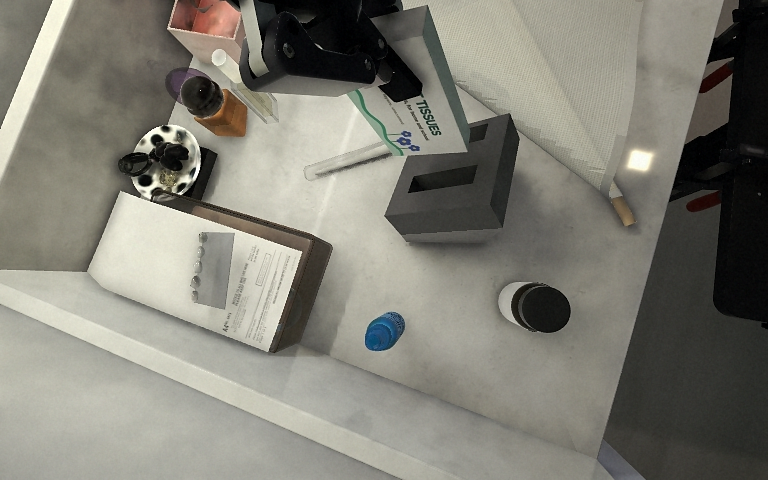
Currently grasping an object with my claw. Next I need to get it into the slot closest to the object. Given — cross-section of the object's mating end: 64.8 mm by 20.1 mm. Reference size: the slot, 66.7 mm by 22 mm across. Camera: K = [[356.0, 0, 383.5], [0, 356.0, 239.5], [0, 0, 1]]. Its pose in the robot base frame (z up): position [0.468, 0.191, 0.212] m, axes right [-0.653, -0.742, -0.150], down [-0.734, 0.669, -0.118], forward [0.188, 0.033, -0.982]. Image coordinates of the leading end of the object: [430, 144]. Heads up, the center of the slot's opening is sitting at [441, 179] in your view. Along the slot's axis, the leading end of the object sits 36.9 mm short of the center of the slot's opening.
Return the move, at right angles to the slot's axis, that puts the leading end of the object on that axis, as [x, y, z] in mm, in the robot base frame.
[0.8, 8.9, -0.6]
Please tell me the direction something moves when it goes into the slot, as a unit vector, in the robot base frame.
[-0.63, 0.00, -0.78]
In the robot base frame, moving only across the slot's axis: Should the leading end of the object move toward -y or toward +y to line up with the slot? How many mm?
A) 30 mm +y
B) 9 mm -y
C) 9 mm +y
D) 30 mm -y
C
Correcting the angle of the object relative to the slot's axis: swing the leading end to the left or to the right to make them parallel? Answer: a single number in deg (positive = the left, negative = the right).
-1
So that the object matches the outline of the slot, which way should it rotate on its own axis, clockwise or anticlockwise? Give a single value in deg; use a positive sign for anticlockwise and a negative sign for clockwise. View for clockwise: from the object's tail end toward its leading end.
0
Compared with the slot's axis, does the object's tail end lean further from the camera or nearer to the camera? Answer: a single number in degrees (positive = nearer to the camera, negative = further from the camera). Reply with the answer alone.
22
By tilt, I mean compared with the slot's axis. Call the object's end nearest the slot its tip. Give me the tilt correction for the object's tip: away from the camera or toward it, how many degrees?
Toward the camera, 22°
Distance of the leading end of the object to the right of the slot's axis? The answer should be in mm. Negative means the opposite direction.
9
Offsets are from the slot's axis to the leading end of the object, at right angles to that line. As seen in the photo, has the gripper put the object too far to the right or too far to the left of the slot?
It has put it too far to the right.
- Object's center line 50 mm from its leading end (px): [411, 108]
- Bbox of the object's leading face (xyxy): [394, 130, 470, 156]
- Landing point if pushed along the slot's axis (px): [448, 173]
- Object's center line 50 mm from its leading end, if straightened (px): [401, 95]
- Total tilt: 22°
